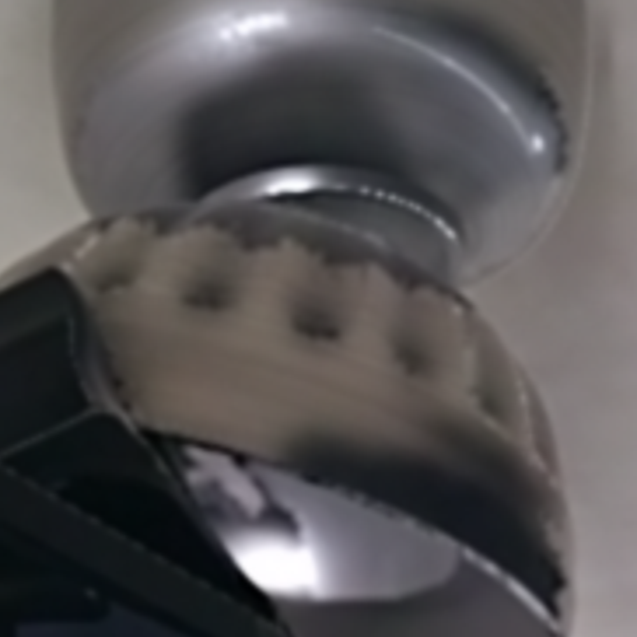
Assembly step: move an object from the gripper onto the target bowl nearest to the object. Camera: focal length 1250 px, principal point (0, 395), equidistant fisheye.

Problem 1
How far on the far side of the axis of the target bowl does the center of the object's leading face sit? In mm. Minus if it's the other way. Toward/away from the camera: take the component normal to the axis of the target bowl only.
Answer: -18
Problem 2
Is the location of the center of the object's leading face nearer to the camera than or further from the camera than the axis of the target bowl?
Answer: Nearer
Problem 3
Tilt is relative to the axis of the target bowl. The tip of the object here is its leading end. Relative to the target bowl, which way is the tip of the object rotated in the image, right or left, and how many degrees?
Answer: Right, 13 degrees
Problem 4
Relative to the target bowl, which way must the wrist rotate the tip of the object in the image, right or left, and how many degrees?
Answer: Left, 13 degrees
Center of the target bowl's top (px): (322, 269)
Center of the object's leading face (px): (298, 294)
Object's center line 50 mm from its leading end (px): (233, 509)
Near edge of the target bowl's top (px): (324, 187)
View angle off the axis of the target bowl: 59 degrees
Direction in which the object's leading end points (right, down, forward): [0.35, -0.87, 0.36]
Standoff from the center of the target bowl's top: 17 mm
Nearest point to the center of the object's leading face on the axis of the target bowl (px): (322, 334)
